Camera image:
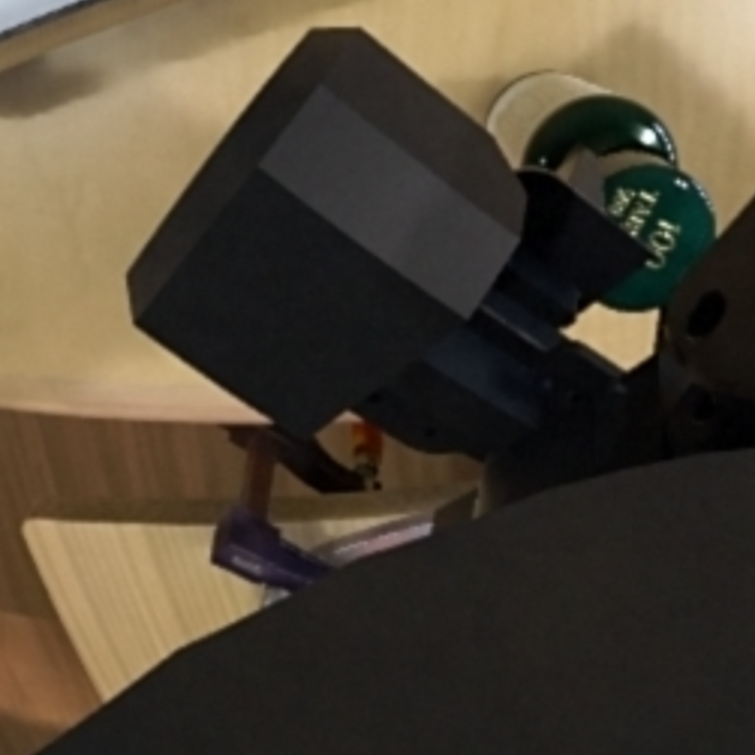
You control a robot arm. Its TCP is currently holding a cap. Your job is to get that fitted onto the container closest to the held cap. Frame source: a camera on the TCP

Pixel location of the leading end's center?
(624, 222)

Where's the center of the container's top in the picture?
(630, 198)

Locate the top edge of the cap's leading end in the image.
(625, 151)

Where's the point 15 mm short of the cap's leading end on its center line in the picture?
(642, 239)

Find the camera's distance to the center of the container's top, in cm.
21.8 cm

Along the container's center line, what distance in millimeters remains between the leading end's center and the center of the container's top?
3 mm

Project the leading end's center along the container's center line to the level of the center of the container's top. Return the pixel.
(620, 219)

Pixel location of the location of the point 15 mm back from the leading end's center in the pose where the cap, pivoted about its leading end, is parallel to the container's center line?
(643, 238)

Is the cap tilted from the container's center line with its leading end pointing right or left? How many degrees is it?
0 deg

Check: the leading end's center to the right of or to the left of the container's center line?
left

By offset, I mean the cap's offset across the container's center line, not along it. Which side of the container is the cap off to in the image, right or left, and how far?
Left, 3 mm

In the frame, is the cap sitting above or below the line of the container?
Below

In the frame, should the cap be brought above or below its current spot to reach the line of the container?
Above
